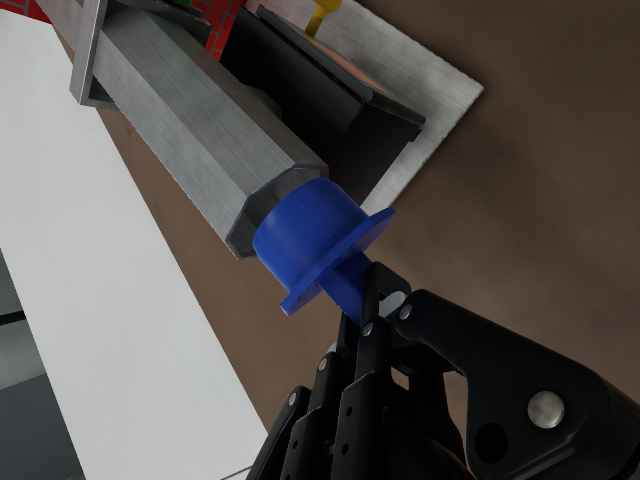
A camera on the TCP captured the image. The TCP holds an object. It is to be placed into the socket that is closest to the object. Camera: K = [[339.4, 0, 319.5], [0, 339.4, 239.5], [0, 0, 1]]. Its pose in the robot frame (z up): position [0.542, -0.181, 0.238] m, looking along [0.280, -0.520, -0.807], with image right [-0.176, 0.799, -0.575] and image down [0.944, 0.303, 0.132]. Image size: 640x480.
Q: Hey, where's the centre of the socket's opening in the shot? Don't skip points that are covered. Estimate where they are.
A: (282, 214)

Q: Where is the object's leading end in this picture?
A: (291, 214)

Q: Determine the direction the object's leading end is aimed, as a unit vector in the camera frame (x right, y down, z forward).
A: [-0.68, -0.71, 0.19]

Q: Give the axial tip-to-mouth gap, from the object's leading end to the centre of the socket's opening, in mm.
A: 5

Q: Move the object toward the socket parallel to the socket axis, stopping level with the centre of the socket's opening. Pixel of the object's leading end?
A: (285, 207)

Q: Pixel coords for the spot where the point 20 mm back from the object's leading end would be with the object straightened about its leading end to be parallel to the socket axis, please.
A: (319, 244)

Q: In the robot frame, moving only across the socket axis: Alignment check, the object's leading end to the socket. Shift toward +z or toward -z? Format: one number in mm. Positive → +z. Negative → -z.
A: -2

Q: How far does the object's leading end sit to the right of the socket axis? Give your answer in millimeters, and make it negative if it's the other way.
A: 3

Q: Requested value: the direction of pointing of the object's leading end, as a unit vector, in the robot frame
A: [-0.50, -0.85, 0.14]

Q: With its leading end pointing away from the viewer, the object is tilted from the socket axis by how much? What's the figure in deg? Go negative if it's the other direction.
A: -9

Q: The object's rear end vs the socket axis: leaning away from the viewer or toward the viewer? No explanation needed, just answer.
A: Away

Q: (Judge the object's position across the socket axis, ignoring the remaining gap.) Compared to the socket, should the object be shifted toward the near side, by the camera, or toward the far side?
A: Toward the far side, 4 mm.

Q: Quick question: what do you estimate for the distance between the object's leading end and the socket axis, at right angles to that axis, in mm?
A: 5
